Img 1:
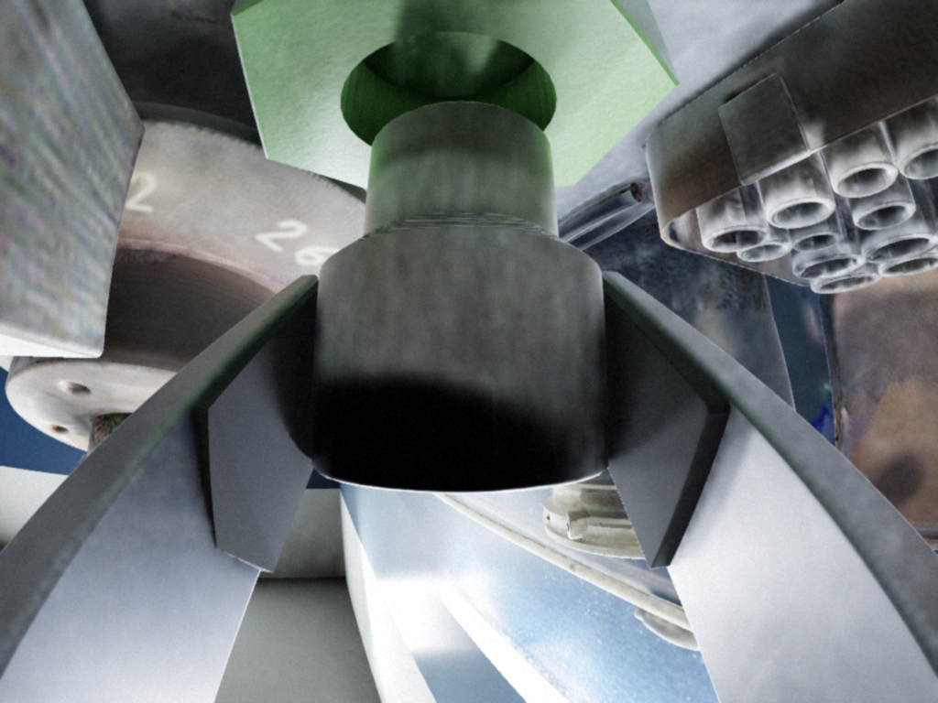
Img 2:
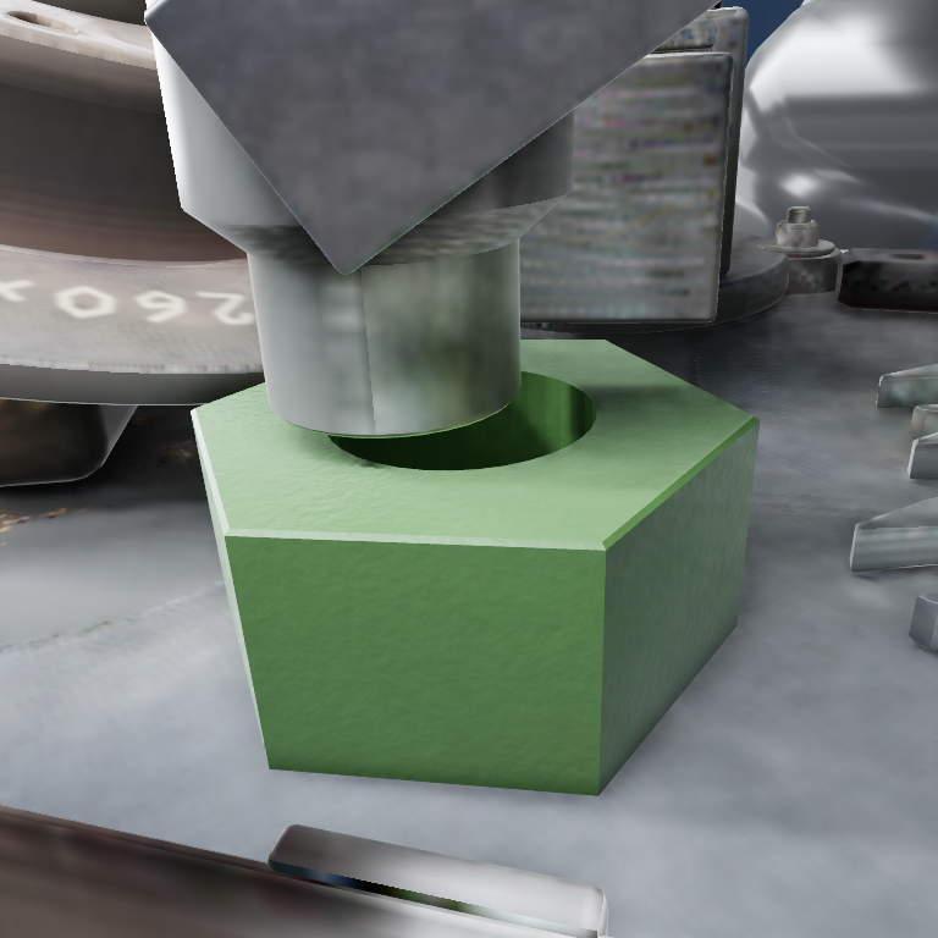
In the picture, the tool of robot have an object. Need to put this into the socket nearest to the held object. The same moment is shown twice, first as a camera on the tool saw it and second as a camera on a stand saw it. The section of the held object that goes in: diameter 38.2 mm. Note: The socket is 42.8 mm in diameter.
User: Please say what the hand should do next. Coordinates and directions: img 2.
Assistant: Shift the object 0.98 cm right and 0.27 cm away from the camera. Then guide it straight in.
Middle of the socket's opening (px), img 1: [448, 109]
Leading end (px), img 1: [461, 155]
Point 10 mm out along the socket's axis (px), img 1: [448, 149]
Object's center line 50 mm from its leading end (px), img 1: [460, 392]
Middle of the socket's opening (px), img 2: [460, 412]
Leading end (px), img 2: [396, 392]
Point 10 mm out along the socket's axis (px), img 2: [457, 351]
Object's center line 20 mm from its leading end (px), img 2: [385, 261]
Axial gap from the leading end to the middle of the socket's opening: 0.49 cm
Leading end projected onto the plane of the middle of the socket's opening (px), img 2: [398, 422]
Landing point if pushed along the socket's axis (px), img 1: [460, 137]
